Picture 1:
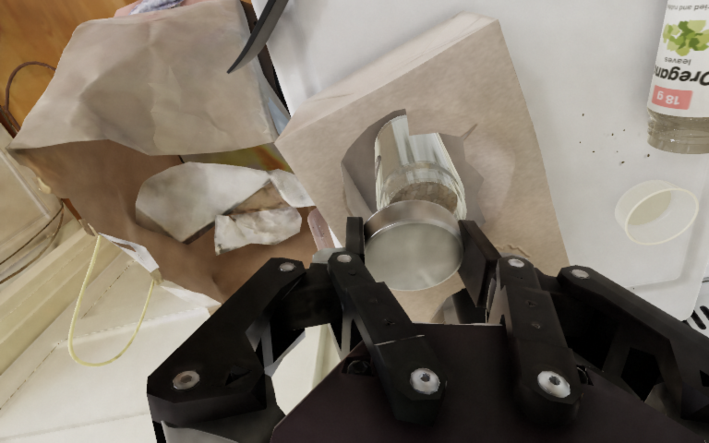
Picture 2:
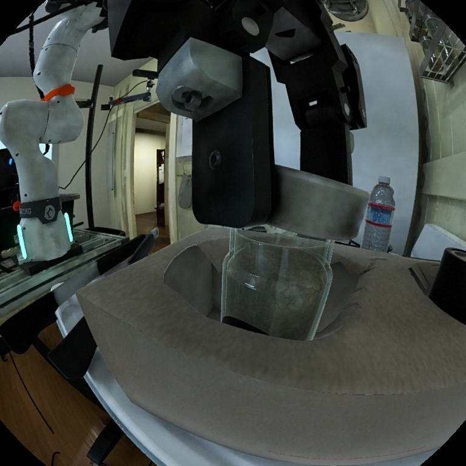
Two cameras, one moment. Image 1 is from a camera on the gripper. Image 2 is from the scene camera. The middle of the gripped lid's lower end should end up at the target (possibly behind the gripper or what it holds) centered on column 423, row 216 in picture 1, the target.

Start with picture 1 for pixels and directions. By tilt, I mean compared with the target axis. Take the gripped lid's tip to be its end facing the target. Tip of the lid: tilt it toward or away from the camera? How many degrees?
Away, 9°

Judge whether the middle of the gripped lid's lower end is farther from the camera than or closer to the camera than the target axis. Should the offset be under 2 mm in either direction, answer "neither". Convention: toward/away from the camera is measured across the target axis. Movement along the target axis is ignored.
farther

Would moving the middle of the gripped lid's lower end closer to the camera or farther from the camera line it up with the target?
closer
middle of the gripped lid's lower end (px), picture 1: [409, 238]
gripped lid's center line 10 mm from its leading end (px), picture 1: [411, 254]
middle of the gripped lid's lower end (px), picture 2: [289, 210]
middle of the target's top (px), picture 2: [283, 230]
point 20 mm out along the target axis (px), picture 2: [288, 175]
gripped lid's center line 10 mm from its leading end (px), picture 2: [297, 179]
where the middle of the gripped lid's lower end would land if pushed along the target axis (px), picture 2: [286, 238]
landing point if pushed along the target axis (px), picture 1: [407, 227]
